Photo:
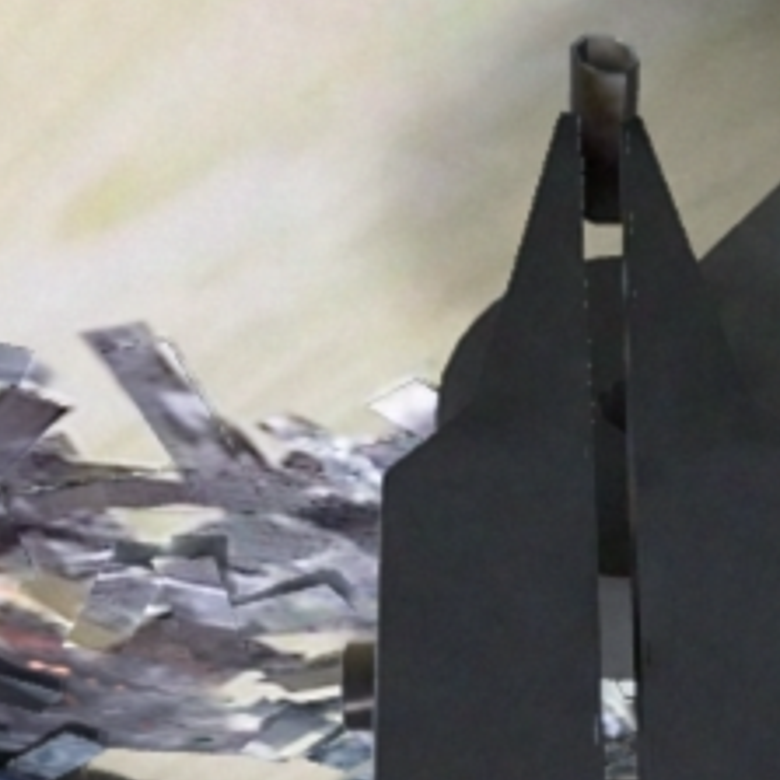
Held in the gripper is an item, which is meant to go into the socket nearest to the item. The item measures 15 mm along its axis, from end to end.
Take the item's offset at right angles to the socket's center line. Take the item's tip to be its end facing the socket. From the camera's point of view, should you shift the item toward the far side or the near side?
The near side
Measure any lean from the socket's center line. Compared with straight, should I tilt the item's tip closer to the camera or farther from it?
Farther from the camera.
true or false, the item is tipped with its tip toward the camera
true
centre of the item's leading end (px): (600, 205)
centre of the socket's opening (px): (633, 406)
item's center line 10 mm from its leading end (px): (603, 105)
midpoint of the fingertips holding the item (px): (598, 102)
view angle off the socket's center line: 34°
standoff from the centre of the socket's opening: 18.7 mm
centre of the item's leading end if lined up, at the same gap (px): (640, 264)
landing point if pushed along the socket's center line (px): (597, 349)
